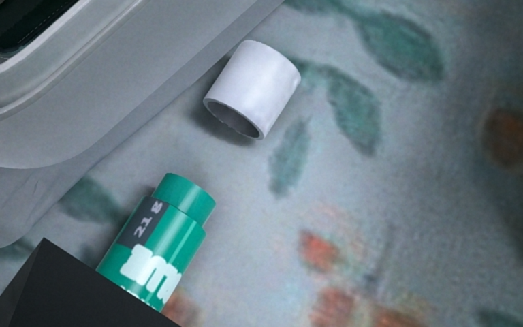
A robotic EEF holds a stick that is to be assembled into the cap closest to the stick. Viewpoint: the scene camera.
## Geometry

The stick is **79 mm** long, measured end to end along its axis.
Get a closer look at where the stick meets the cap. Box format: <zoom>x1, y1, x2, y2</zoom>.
<zoom>60, 0, 380, 320</zoom>
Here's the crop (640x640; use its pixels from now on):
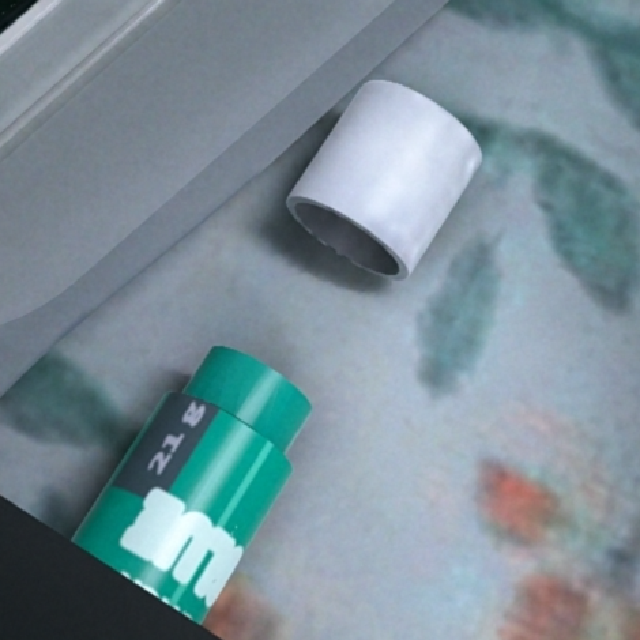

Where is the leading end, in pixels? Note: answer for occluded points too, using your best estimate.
(261, 379)

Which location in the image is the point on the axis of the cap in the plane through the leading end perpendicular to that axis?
(255, 379)

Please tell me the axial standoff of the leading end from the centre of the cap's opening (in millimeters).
28.3 mm

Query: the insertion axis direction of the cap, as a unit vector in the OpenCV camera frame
[0.52, -0.82, 0.23]

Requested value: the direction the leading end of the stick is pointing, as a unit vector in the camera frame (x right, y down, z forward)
[0.49, -0.81, 0.32]

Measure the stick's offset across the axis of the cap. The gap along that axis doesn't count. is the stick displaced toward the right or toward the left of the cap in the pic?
toward the right

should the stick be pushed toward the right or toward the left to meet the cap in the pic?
toward the left

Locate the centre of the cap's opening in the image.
(346, 239)

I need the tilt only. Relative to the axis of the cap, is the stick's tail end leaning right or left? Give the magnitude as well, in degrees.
right, 1 degree

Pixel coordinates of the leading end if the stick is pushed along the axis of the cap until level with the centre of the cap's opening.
(353, 238)

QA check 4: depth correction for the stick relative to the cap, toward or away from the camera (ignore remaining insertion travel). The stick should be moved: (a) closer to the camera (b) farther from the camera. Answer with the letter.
b

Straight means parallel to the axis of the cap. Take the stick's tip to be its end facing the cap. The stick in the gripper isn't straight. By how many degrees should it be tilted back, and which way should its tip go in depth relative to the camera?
6°, tip toward the camera

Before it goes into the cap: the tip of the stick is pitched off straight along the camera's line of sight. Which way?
Away from the lens

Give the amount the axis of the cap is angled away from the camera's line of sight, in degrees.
75 degrees

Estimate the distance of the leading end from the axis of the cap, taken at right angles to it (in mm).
3.1 mm
